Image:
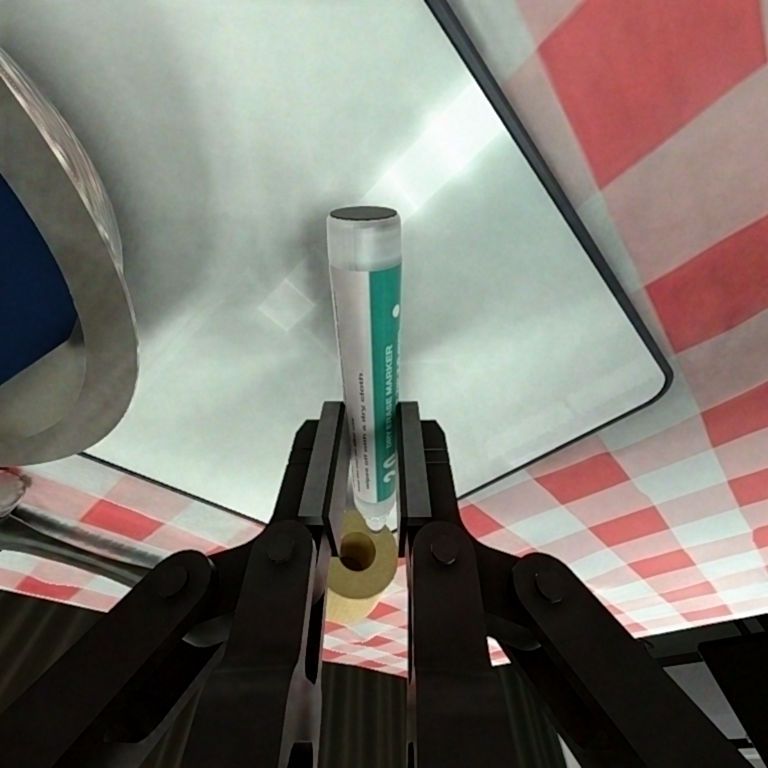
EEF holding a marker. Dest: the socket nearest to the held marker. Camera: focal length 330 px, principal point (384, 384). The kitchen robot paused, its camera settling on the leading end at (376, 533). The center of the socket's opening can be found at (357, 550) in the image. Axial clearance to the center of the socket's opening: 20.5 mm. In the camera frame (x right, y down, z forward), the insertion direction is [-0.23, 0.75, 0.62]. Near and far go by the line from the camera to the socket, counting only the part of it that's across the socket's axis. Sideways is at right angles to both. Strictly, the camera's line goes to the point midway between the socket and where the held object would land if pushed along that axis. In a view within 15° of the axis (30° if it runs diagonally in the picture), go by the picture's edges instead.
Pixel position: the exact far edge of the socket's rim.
(364, 533)

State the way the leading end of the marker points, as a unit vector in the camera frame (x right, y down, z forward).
[0.01, 0.80, 0.61]

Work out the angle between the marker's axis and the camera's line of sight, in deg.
28

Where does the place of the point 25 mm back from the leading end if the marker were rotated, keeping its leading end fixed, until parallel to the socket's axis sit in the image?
(390, 503)

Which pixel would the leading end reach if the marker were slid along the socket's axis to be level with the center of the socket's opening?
(367, 553)

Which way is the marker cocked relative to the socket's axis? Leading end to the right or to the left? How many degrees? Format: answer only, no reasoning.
14° right

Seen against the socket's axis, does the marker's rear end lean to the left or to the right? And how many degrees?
14° left
